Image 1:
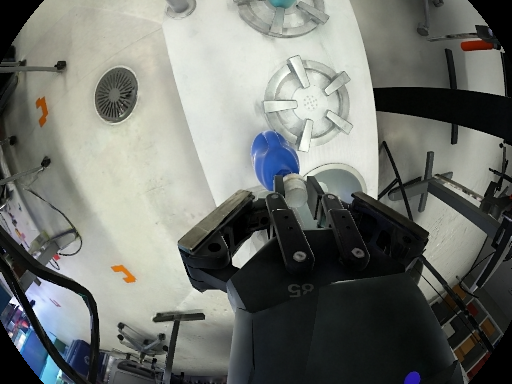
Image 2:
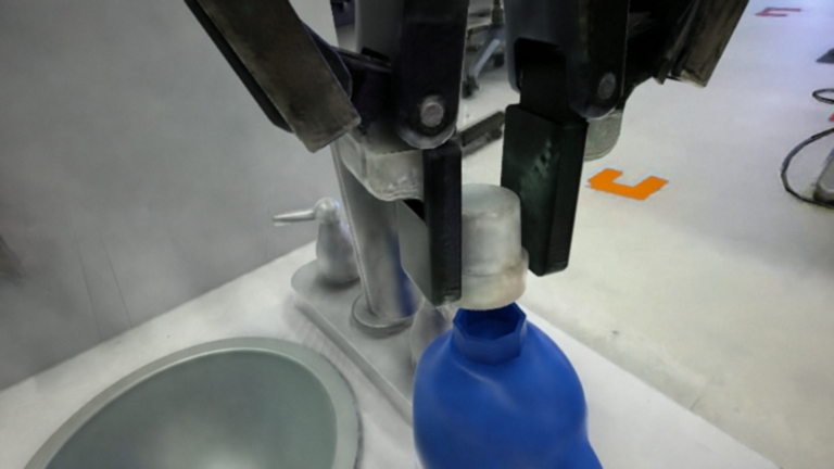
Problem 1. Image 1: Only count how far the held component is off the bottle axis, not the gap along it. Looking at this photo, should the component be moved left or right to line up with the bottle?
It should be moved left.
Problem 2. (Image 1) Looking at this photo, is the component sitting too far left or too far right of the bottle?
It's sitting too far right.
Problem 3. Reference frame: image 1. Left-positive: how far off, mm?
-3.1 mm
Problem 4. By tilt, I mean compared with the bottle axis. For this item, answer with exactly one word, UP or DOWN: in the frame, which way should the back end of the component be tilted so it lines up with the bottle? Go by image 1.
UP
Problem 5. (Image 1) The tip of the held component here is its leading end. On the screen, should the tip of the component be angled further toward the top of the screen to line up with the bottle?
No
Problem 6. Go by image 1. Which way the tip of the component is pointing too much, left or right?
It points too much to the right.
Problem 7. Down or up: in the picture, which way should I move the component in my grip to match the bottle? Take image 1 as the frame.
down
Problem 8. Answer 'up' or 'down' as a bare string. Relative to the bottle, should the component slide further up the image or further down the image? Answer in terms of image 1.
down
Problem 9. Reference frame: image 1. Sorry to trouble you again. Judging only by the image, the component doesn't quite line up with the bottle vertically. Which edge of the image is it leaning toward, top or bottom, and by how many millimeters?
Top, 0.8 mm
